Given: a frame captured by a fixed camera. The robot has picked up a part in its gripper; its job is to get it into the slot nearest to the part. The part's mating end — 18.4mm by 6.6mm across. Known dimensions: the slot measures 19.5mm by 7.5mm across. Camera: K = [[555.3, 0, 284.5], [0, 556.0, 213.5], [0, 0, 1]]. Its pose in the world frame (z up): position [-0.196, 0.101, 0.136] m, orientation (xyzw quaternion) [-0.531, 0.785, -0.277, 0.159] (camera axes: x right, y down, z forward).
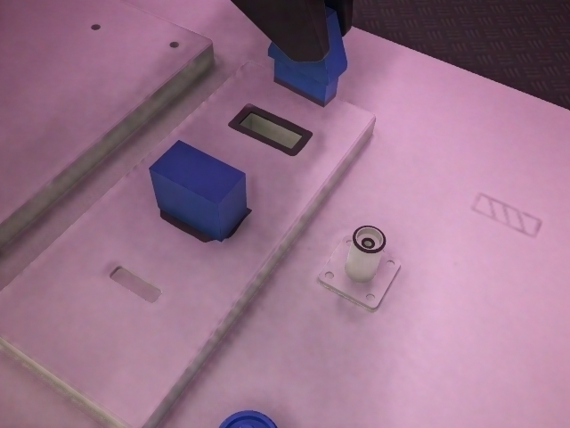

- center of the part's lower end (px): (304, 88)
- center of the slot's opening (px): (270, 129)
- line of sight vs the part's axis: 50°
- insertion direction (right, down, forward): [-0.05, 0.60, 0.80]
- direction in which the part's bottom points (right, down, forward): [-0.04, 0.60, 0.80]
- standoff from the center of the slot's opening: 11.5 mm
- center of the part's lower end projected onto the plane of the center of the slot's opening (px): (301, 117)
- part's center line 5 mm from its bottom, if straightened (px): (305, 75)

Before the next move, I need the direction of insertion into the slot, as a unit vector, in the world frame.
[0.00, 0.00, -1.00]

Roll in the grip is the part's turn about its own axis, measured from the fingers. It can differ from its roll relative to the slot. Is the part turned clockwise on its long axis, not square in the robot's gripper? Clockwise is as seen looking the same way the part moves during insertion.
yes

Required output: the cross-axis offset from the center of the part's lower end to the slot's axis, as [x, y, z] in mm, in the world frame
[-1.6, 11.2, 0.0]

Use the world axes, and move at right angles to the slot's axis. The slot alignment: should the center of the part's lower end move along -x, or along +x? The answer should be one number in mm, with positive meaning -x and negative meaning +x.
+1.6

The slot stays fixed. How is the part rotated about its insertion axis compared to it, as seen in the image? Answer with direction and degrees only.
clockwise 5 degrees

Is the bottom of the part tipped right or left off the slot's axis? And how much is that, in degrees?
0°

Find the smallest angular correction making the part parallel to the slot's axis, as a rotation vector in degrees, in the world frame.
[0, 0, 0]

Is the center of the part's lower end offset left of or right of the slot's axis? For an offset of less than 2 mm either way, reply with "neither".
right

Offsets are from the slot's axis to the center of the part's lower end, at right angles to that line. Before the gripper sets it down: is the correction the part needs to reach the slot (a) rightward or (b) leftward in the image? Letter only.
b

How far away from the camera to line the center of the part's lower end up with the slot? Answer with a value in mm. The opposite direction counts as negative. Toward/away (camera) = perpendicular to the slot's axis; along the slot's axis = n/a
-6.2

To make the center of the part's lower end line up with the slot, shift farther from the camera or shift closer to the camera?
closer
